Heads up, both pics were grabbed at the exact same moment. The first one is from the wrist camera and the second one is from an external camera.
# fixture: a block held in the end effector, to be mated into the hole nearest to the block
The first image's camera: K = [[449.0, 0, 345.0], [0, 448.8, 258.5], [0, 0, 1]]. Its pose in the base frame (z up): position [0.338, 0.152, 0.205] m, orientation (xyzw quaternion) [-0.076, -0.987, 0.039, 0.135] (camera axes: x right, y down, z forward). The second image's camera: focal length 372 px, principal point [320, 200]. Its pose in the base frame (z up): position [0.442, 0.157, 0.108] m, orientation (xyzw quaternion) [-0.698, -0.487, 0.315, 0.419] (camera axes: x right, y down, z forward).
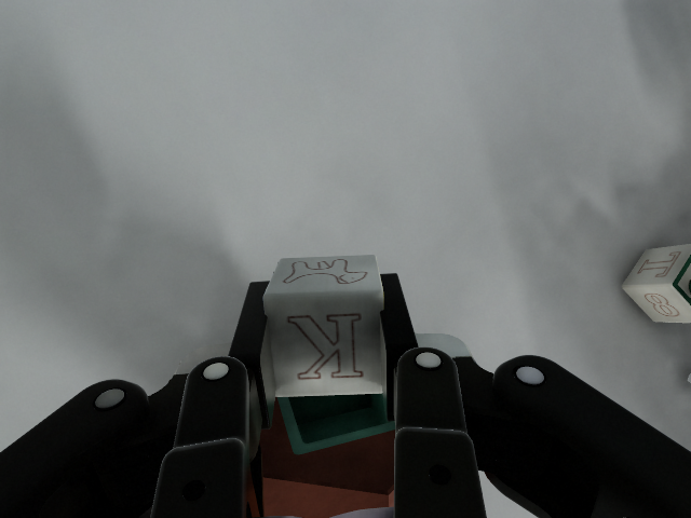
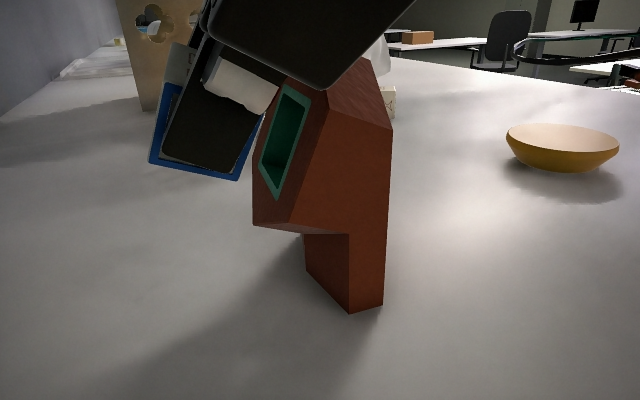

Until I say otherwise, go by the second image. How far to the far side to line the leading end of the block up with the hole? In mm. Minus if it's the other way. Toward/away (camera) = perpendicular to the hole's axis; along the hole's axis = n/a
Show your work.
The second image: leading end at [248, 125], hole at [280, 138]
The first image: leading end at [331, 366], hole at [340, 399]
Let g be the gap along the axis, d the offset away from the second image's camera, and s the offset downward in the second image
s ≈ -1.3 mm
In the second image it looks 12.1 mm out along the axis: 0.95 g + 0.3 d = 12.1
In the first image it looks -2.4 mm across the axis (right is positive): 0.9 d - 0.44 s = -2.4
Solving: g = 13.8 mm, d = -3.3 mm
=> 3.3
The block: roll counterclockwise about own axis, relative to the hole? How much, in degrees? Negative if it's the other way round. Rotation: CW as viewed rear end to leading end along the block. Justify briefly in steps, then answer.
Across its leading end, its midline runs from [236, 158] to [262, 88]
Matched to the hole, that would run from [237, 164] to [260, 84]
So it's rolled about 18° clockwise
=> -18
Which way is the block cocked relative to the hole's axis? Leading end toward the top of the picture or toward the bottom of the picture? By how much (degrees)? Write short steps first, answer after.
Leading end at [248, 125]
30 mm back along its center line: [159, 100]
If it were straight, that would be at [159, 100]
The difference has a component of 0.8 px toward the bottom of the picture
At about 3.12 px/mm, that's 0.8 / 3.12 = 0.3 mm
Its rear end leans asin(0.3 / 30) = 1° that way, so its leading end points toward the top of the picture
=> Up, 1°
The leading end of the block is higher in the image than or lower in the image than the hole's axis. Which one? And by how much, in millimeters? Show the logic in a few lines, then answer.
Leading end at [248, 125], hole at [280, 138]
Gap along the axis ≈ 13.7 mm
Pushed straight in, it lands at [284, 135]
Its miss has a component of 3.5 px toward the top of the picture
Scale that way ≈ 2.66 px/mm
Offset = 3.5 / 2.66 = 1.3 mm
=> Higher, 1.3 mm
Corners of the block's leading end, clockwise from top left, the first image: [287, 343], [378, 340], [386, 395], [272, 399]
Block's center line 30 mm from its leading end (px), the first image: [325, 272]
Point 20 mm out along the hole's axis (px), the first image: [337, 343]
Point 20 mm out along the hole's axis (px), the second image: [229, 123]
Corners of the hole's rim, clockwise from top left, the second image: [283, 92], [305, 108], [277, 190], [261, 162]
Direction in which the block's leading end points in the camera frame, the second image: [0.89, 0.18, 0.43]
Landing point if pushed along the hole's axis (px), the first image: [333, 405]
